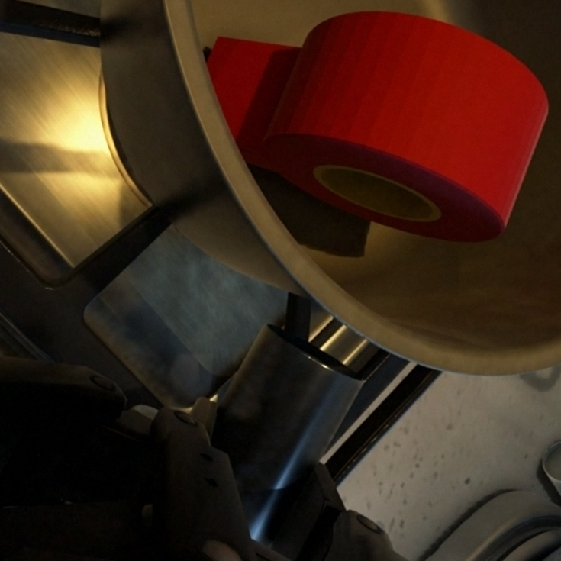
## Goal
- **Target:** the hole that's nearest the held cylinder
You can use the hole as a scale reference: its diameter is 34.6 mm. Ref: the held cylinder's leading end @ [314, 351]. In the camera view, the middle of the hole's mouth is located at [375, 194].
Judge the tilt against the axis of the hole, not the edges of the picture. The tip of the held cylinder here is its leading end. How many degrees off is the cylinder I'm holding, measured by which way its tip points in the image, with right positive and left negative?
8°
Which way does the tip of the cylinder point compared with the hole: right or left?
Right
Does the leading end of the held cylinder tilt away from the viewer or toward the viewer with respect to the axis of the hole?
Toward
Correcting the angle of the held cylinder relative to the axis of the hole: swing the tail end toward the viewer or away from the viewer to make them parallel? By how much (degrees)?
Toward, 4°
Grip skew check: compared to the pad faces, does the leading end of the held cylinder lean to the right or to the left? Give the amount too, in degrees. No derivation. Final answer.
0°
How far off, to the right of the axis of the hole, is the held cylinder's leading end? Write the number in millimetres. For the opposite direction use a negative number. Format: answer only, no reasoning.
0.2
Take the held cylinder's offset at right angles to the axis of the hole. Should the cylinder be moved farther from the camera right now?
Yes
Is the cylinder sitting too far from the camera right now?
No
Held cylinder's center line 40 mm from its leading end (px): [242, 477]
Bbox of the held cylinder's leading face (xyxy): [264, 322, 364, 381]
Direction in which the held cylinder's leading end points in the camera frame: [0.49, -0.87, -0.01]
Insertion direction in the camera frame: [0.38, -0.92, 0.08]
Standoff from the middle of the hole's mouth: 49.1 mm
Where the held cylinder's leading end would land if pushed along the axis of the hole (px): [378, 188]
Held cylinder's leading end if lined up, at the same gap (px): [313, 350]
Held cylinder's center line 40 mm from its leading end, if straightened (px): [259, 490]
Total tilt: 9°
